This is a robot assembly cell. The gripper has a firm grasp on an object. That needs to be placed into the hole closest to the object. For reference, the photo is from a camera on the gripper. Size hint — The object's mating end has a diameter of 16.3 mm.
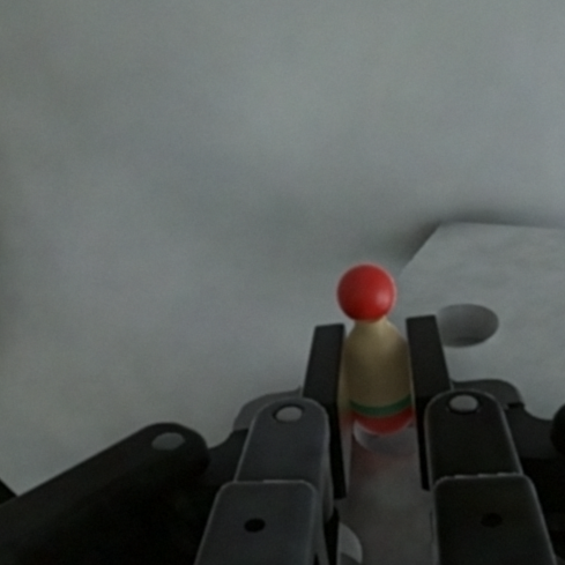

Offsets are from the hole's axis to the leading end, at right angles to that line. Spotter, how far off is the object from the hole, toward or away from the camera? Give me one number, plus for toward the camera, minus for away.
-2 mm

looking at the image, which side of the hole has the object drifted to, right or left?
left

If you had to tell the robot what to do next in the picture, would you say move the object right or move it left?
I'd say move it right.
